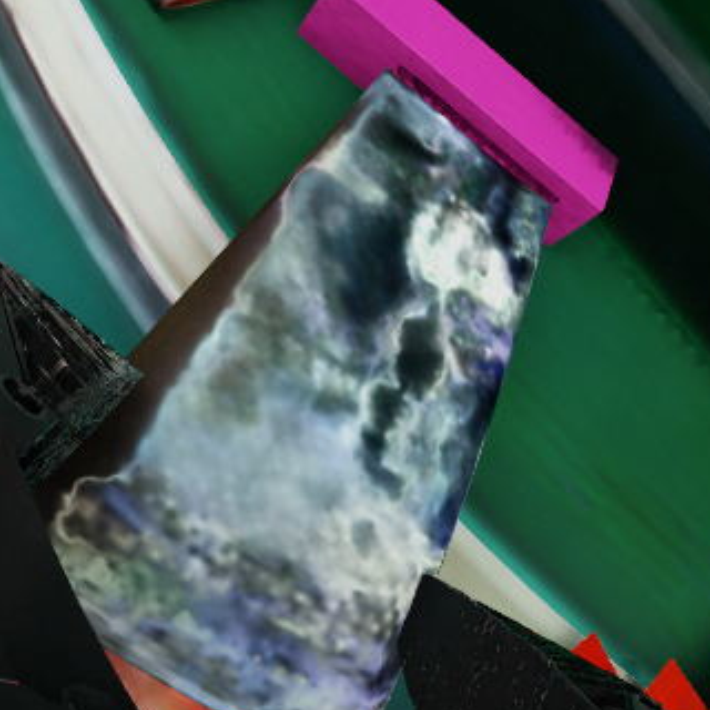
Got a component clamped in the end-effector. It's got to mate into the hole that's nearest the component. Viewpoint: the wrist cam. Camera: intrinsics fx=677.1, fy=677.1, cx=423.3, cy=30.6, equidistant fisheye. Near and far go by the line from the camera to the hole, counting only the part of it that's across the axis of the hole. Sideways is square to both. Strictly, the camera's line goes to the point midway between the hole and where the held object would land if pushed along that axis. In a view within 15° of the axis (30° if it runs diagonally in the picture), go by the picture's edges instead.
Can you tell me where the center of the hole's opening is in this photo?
(478, 137)
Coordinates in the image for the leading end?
(470, 139)
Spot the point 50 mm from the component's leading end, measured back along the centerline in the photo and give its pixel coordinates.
(428, 220)
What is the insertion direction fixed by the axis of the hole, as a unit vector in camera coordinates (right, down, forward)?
[0.40, -0.45, 0.80]
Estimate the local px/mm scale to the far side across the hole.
2.0
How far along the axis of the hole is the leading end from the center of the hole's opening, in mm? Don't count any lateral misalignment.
8.6 mm
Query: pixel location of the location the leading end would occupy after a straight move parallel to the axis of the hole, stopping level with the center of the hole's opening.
(478, 126)
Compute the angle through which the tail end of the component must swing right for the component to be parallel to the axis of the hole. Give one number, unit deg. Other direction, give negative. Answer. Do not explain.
-3
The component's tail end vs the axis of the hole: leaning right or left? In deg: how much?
right, 3°
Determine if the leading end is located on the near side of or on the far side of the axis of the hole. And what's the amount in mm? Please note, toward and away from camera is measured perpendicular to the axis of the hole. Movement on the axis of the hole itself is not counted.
near side, 4.7 mm
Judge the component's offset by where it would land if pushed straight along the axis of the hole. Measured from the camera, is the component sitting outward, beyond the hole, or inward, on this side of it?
Inward
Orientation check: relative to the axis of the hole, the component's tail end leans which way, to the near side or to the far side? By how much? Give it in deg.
near side, 9°
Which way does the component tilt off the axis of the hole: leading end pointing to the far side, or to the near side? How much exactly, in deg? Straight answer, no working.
far side, 9°
